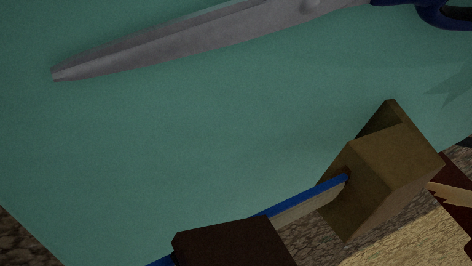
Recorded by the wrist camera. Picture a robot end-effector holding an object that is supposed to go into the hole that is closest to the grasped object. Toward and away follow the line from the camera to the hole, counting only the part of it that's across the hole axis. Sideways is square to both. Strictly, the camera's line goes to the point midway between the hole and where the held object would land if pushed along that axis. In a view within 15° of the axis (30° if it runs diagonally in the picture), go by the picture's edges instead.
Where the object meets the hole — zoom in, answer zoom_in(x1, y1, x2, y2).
zoom_in(250, 126, 390, 266)
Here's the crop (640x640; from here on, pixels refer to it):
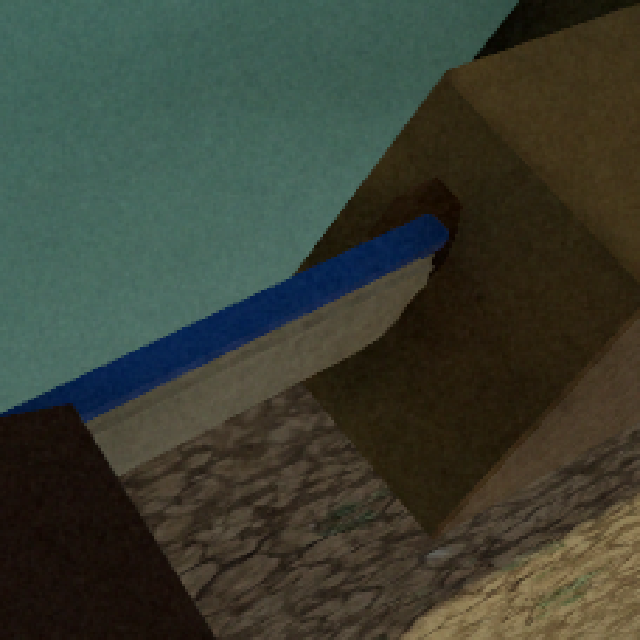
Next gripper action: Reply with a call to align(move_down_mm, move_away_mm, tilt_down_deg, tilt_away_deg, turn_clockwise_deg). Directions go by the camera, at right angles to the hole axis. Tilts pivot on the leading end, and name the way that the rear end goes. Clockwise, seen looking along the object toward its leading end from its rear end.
align(-1.7, 0.2, -1, 1, 0)
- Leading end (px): [407, 272]
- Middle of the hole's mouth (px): [402, 250]
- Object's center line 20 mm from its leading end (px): [243, 353]
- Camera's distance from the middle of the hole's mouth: 17.5 cm
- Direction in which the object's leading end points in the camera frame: [0.72, -0.21, 0.66]
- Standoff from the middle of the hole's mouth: 1 mm
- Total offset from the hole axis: 2 mm
